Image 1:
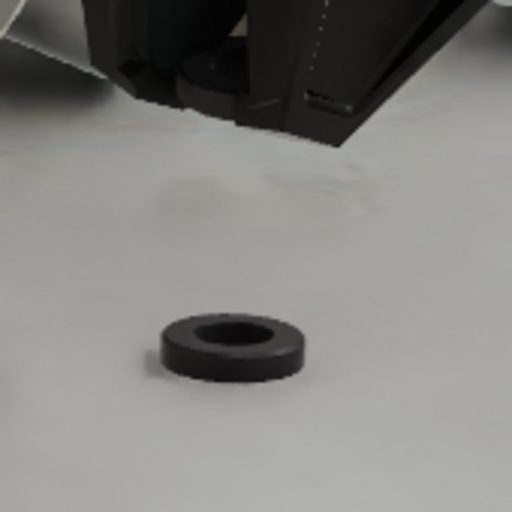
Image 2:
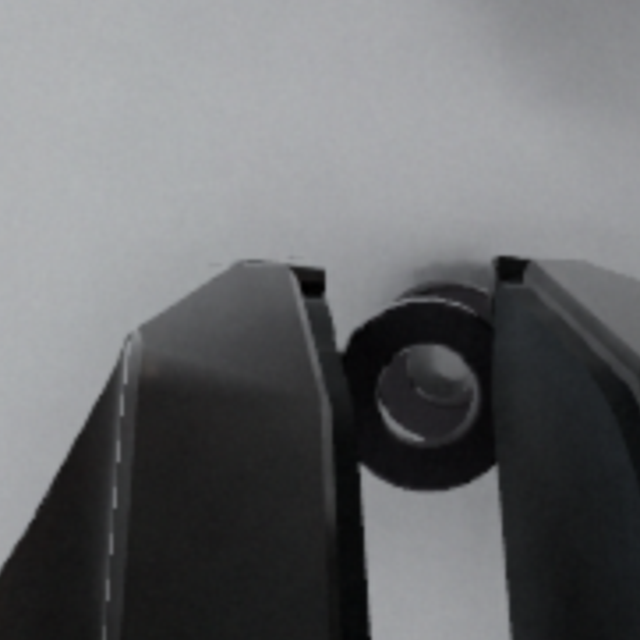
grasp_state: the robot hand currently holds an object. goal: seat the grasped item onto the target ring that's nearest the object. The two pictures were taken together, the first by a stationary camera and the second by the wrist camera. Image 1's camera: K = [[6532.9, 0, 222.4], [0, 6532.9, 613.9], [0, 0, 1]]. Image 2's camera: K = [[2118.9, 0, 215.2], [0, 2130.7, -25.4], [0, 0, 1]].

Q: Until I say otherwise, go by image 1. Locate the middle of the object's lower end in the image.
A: (251, 93)
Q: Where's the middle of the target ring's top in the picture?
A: (233, 333)
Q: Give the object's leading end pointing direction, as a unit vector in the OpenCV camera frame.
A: [0.01, 0.88, 0.47]
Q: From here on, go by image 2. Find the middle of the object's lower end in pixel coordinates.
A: (424, 390)
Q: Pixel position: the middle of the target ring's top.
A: (451, 364)
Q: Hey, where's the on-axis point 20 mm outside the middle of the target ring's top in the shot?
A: (524, 467)
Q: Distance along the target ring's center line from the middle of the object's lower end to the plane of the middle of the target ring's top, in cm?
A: 1.76 cm
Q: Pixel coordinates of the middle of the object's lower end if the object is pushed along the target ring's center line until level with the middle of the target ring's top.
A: (373, 311)
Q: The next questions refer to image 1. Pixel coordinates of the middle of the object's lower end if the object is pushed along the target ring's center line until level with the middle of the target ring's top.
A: (243, 359)
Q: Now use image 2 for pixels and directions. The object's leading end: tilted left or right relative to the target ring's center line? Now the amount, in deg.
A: Right, 4.9°
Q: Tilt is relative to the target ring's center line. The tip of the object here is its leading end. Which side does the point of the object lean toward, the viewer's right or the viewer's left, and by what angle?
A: The viewer's right, 4.9°
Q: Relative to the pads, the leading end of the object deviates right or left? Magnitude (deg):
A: Left, 0.1°
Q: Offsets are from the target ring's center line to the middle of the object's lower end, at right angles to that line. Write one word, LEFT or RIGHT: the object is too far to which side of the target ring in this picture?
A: LEFT
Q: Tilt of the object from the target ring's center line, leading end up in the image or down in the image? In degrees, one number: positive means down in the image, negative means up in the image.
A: 7.0
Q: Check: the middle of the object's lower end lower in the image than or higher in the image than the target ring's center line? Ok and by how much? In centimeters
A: Higher, 0.33 cm
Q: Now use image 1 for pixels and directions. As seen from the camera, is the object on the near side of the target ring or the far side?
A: near
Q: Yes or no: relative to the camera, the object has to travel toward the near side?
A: No
